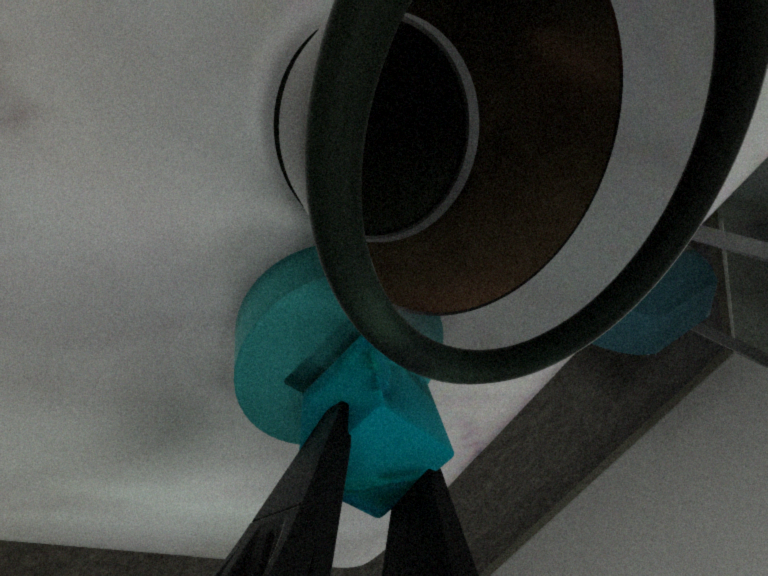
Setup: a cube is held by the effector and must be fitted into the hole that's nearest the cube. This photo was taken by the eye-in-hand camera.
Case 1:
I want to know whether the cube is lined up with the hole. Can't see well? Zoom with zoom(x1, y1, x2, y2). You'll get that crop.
zoom(210, 250, 480, 520)
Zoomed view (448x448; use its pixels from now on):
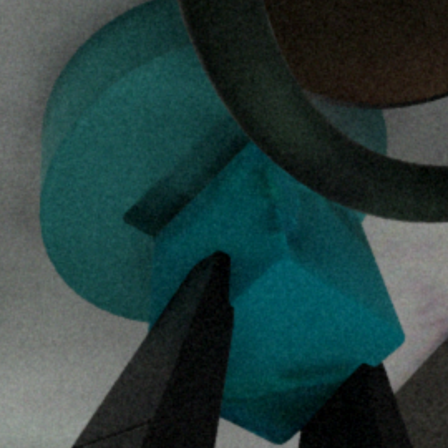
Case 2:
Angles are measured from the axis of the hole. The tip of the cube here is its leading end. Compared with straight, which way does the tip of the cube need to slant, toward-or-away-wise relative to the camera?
Toward the camera
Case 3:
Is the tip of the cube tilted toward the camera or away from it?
away
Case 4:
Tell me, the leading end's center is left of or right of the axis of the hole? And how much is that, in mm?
3 mm right
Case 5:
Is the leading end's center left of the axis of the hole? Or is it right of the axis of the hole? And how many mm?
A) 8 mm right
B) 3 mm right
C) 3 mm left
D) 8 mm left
B
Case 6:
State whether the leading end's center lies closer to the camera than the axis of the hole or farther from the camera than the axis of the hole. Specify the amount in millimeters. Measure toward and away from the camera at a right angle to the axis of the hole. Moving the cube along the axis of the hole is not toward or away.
4 mm farther
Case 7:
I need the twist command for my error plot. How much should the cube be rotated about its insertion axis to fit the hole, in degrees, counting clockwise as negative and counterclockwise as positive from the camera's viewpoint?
-3°
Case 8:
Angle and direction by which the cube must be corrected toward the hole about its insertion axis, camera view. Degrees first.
3° clockwise
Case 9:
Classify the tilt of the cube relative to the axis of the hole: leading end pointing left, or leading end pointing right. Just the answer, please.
right
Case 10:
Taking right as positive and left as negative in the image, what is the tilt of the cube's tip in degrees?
8°
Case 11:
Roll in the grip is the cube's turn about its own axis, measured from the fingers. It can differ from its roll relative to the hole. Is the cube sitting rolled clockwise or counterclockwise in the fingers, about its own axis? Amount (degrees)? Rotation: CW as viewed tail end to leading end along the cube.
9° clockwise
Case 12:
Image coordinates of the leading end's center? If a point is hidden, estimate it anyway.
[257, 223]
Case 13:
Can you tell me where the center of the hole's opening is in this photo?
[233, 197]
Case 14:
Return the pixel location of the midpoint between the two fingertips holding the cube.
[274, 289]
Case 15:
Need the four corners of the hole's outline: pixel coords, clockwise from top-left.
[115, 216], [242, 98], [335, 180], [226, 279]
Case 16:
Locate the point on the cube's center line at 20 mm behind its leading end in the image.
[270, 281]
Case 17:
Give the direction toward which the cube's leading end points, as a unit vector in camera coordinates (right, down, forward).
[-0.20, -0.39, 0.90]
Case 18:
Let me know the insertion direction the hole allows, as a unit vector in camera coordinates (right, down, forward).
[-0.36, -0.44, 0.82]
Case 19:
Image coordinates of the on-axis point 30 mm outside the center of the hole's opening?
[270, 283]
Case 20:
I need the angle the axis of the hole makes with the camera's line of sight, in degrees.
43
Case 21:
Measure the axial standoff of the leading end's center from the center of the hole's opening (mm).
9
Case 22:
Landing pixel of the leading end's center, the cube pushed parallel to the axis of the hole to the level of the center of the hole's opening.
[246, 201]
